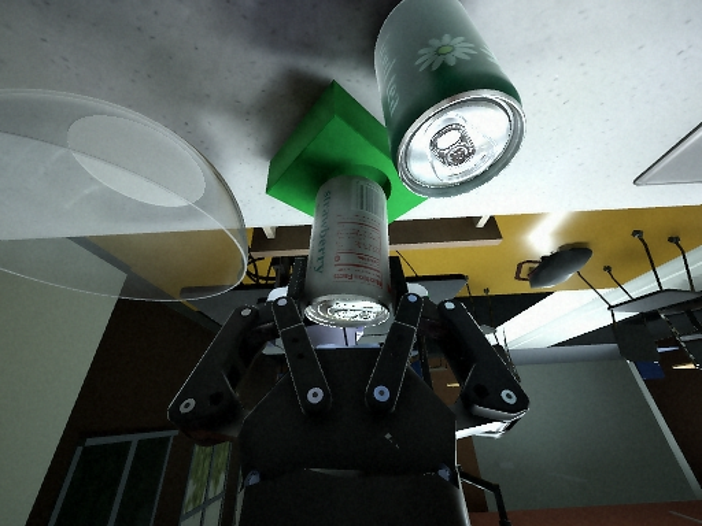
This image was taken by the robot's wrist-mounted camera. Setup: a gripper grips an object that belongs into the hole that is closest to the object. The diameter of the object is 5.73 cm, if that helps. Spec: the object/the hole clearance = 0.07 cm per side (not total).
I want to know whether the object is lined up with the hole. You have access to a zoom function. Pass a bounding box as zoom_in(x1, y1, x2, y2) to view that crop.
zoom_in(230, 100, 500, 370)
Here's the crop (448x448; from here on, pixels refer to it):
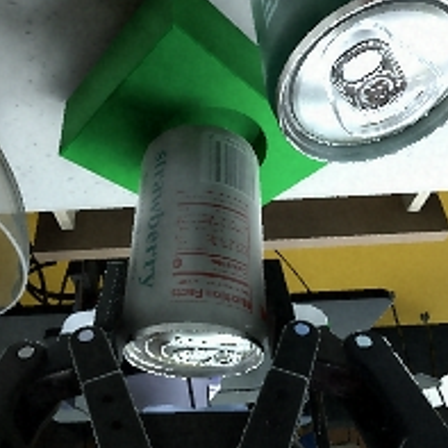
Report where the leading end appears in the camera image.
(200, 158)
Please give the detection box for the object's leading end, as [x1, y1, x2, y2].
[153, 120, 247, 189]
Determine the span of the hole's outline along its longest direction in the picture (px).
116
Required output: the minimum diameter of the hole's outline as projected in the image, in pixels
83
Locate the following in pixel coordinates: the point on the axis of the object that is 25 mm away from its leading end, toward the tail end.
(199, 196)
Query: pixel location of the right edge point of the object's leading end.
(247, 156)
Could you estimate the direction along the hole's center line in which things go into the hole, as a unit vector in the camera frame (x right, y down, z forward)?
[-0.05, -0.87, 0.49]
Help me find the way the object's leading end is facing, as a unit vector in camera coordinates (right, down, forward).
[0.03, -0.86, 0.51]
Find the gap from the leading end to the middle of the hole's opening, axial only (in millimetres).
4
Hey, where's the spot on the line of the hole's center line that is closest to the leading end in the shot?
(210, 159)
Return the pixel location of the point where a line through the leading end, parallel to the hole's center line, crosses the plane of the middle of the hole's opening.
(200, 152)
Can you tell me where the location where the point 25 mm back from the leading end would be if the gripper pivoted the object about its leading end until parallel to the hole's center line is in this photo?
(203, 197)
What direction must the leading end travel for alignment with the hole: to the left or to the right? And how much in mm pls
5 mm right
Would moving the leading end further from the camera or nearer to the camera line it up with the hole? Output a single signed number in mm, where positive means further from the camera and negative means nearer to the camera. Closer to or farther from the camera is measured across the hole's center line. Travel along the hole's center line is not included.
1
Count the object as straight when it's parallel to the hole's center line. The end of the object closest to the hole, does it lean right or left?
It leans right.
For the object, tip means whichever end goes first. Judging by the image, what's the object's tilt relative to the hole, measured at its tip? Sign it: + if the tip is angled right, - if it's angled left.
4°
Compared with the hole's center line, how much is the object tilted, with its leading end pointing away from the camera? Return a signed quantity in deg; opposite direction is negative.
2
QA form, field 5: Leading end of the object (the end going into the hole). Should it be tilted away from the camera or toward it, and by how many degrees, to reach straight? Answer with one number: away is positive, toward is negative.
-2°
